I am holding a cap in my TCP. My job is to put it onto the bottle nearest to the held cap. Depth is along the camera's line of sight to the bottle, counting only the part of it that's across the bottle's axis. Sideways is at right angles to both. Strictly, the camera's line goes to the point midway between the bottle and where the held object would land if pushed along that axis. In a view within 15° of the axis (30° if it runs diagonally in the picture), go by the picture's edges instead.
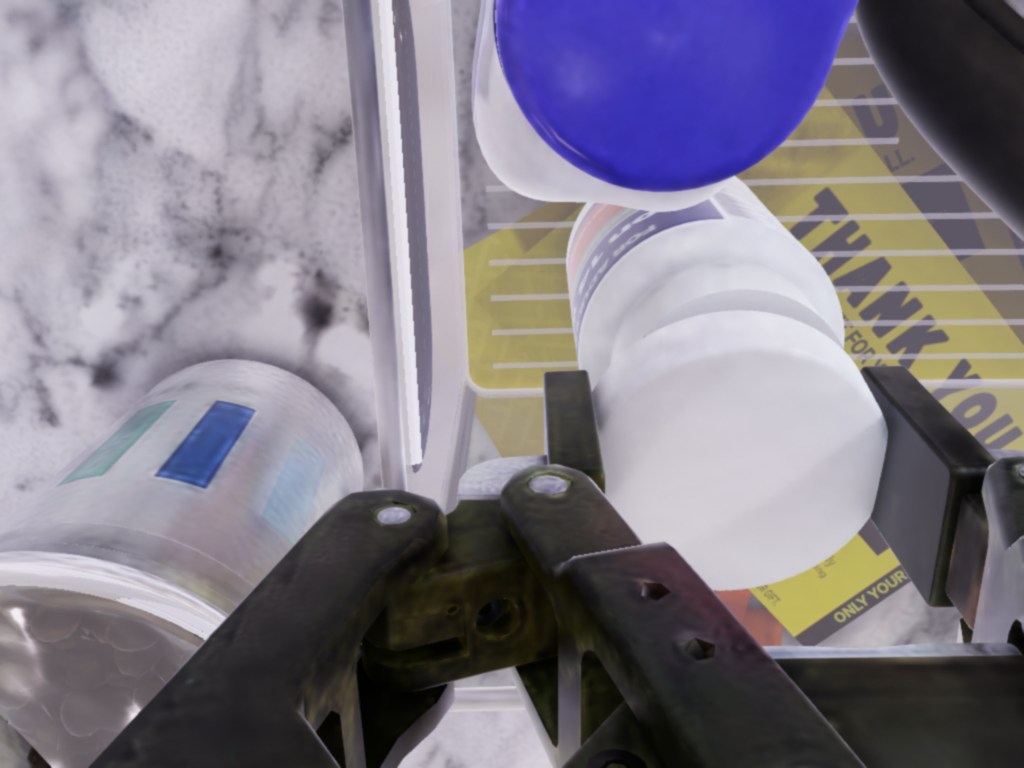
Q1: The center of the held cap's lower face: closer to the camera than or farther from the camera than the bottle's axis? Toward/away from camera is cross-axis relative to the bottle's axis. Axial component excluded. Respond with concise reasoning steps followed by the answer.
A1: Leading end at [723, 438], bottle at [735, 400]
Gap along the axis ≈ 16.1 mm
Pushed straight on, it lands at [707, 397]
Its miss has a component of 13.4 px closer to the camera
Scale that way ≈ 5.14 px/mm
Offset = 13.4 / 5.14 = 2.6 mm
Answer: Closer
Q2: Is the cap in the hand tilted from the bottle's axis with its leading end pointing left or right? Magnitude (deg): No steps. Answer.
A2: 3 degrees right
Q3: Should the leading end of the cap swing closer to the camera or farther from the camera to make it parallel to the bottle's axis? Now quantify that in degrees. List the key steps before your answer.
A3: Leading end at [723, 438]
10 mm back along its center line: [734, 475]
If it were straight, that would be at [735, 467]
The difference has a component of 7.5 px farther from the camera
At about 5.75 px/mm, that's 7.5 / 5.75 = 1.3 mm
Its back end leans asin(1.3 / 10) = 7° that way, so its leading end points closer to the camera
Answer: 7 degrees farther
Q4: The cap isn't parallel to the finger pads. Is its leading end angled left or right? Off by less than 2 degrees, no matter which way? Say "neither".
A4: neither
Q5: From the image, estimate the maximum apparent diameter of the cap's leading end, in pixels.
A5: 295
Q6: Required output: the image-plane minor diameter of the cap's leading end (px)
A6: 236
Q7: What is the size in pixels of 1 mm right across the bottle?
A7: 5.8
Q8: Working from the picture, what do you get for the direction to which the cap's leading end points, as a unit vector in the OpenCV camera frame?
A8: [0.01, -0.53, 0.85]
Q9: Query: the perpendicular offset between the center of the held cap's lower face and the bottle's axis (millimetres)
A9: 4.9
